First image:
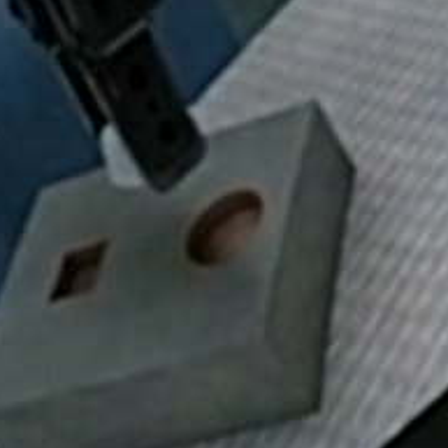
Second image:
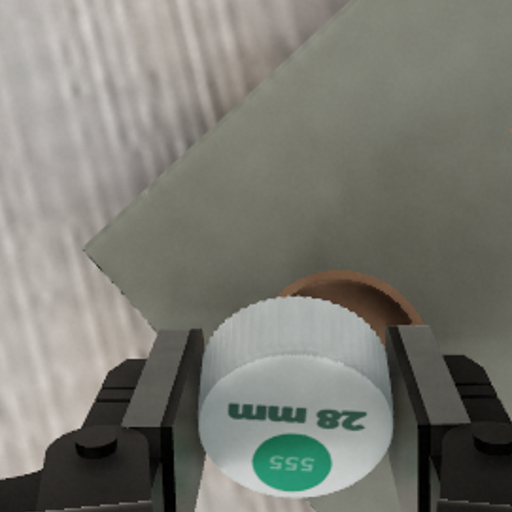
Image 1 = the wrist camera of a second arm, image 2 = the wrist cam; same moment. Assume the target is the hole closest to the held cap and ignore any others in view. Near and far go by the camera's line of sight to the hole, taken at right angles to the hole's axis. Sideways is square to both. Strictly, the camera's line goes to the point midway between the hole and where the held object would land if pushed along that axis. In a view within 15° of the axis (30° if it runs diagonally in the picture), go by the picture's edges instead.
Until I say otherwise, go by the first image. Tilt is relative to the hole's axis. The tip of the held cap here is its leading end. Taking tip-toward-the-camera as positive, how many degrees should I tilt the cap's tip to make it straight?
-10.4 degrees

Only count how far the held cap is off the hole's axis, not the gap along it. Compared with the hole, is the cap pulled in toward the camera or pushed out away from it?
Pulled in

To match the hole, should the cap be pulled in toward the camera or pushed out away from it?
Pushed out
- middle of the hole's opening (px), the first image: (224, 226)
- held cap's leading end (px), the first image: (157, 166)
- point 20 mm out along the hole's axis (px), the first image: (190, 174)
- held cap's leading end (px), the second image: (294, 370)
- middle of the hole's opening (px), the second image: (341, 358)
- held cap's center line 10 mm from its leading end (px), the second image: (295, 414)
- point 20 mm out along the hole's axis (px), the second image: (335, 396)
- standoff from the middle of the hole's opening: 31.9 mm
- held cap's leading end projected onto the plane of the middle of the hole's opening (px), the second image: (311, 313)
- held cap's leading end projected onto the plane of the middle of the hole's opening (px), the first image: (213, 252)

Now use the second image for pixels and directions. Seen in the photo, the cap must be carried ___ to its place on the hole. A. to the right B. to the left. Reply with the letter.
A

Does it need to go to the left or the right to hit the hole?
right
